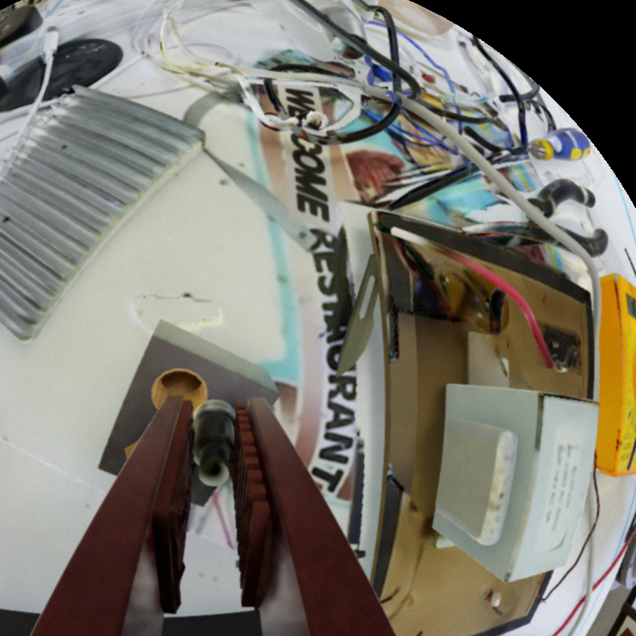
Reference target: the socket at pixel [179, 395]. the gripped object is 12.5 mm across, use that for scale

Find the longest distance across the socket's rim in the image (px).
52 px

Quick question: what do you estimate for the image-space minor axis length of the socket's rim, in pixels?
46 px

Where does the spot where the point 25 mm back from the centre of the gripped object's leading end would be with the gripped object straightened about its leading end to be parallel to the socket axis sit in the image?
(220, 471)

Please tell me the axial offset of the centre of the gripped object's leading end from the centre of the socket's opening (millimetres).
2.6 mm

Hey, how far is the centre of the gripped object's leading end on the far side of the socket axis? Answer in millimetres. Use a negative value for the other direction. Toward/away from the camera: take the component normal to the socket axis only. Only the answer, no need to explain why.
6.3

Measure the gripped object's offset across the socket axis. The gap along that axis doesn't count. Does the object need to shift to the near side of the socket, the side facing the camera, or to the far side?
near

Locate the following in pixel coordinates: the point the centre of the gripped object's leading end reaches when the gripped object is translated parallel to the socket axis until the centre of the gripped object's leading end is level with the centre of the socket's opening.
(214, 413)

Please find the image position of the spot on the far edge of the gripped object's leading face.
(214, 437)

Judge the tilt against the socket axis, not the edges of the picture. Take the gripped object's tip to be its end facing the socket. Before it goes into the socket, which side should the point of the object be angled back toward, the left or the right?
It should be angled back toward the left.

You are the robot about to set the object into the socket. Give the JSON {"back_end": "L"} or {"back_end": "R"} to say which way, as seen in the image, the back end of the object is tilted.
{"back_end": "L"}

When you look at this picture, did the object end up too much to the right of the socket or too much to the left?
right

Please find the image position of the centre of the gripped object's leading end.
(214, 418)

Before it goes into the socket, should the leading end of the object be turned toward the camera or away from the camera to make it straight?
toward

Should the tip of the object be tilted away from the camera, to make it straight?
No

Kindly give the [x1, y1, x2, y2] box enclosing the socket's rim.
[153, 370, 205, 417]
